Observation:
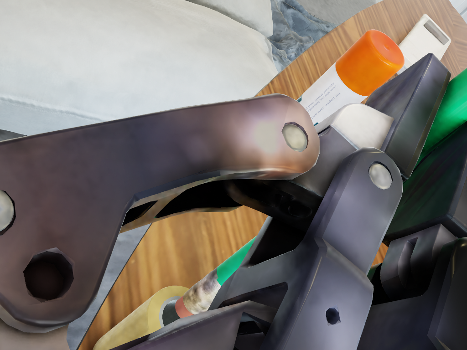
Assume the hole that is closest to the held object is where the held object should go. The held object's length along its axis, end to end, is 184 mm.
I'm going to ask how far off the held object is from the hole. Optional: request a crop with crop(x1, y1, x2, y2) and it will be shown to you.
crop(140, 250, 240, 350)
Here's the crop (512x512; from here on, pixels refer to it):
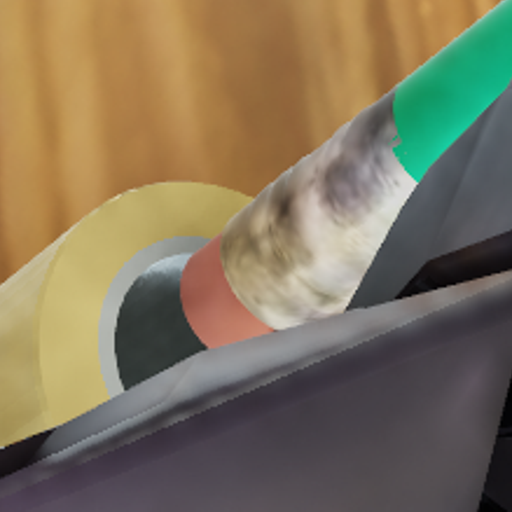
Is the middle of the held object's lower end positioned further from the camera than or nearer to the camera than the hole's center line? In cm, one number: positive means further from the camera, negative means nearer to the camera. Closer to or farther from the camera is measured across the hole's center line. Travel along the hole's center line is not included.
0.24
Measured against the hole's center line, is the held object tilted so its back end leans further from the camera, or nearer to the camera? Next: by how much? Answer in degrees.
8° further
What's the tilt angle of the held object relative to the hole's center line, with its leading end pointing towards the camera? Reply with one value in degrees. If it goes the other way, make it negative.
8
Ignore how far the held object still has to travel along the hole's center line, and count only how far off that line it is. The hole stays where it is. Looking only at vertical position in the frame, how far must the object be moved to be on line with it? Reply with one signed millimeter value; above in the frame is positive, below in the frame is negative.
-2.3 mm
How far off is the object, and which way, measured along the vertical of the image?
2.3 mm toward the top
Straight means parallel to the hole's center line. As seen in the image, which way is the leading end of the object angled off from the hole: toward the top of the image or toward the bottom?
bottom
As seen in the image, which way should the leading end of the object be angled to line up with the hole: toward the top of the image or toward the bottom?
top
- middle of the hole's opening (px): (212, 362)
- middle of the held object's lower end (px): (225, 310)
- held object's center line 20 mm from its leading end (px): (393, 178)
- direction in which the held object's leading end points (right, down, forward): [-0.60, 0.57, 0.56]
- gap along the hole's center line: 0.11 cm
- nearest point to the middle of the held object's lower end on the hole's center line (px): (220, 356)
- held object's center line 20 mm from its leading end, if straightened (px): (372, 207)
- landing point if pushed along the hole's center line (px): (218, 316)
